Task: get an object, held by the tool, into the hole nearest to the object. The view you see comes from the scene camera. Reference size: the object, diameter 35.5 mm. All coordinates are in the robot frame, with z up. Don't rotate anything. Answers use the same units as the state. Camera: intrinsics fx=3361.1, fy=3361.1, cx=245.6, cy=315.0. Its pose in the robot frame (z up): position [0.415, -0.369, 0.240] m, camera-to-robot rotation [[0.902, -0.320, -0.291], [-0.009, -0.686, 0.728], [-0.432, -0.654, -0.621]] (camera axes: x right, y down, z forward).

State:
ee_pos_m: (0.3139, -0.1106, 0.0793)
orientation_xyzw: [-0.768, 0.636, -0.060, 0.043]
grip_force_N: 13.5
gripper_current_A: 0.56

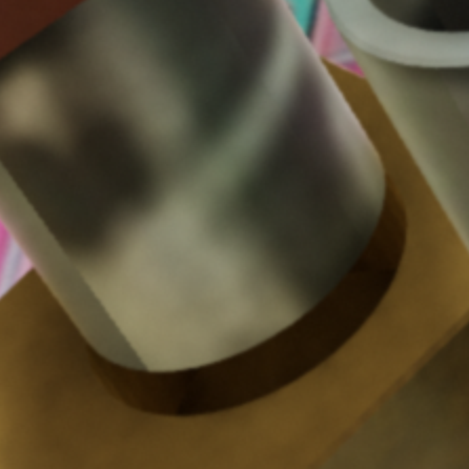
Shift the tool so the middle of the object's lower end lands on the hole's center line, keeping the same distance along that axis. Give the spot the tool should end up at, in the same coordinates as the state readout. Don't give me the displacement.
(0.3144, -0.1140, 0.0793)
